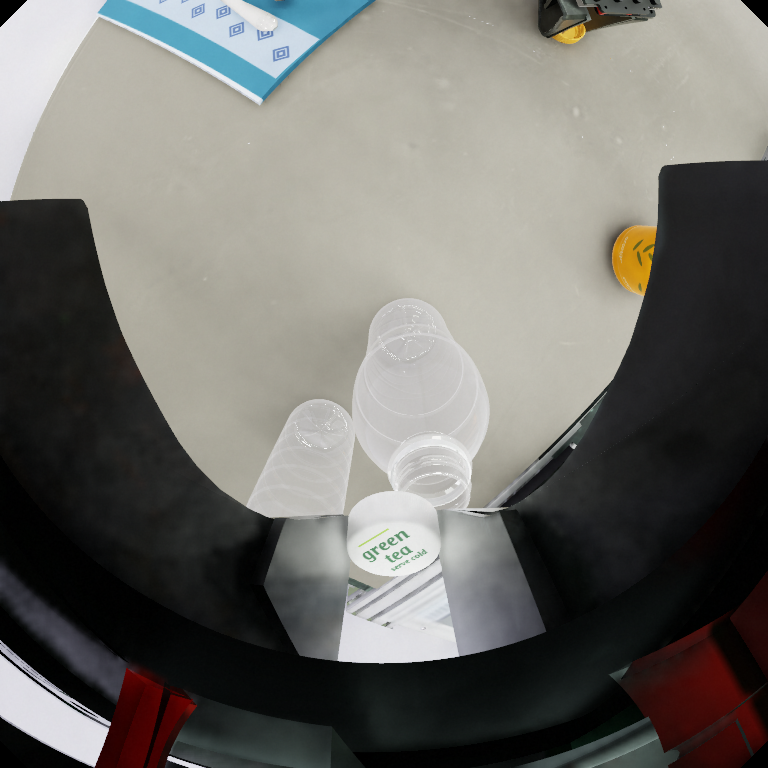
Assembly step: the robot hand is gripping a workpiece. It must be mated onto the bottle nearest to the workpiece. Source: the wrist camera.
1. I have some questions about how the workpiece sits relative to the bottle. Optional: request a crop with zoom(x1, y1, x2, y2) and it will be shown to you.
zoom(250, 380, 520, 650)
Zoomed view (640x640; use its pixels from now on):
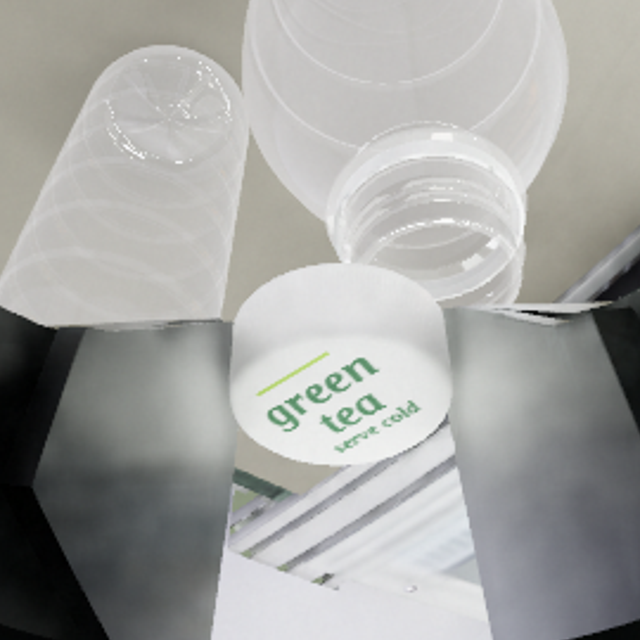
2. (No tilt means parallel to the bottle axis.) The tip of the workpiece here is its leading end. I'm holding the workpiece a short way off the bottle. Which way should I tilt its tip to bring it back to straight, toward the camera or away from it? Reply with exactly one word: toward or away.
away
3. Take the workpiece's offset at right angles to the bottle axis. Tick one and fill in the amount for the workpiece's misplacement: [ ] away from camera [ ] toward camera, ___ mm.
Away from camera, 4.5 mm
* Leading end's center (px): [339, 340]
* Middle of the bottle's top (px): [437, 285]
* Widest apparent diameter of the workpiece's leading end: 213 px
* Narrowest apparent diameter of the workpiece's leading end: 143 px
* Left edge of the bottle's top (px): [350, 292]
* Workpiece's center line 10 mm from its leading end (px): [341, 393]
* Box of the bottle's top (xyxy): [352, 218, 522, 344]
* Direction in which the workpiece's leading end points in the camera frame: [-0.01, -0.42, 0.91]
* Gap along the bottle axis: 5.1 mm
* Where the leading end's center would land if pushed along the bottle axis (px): [339, 315]
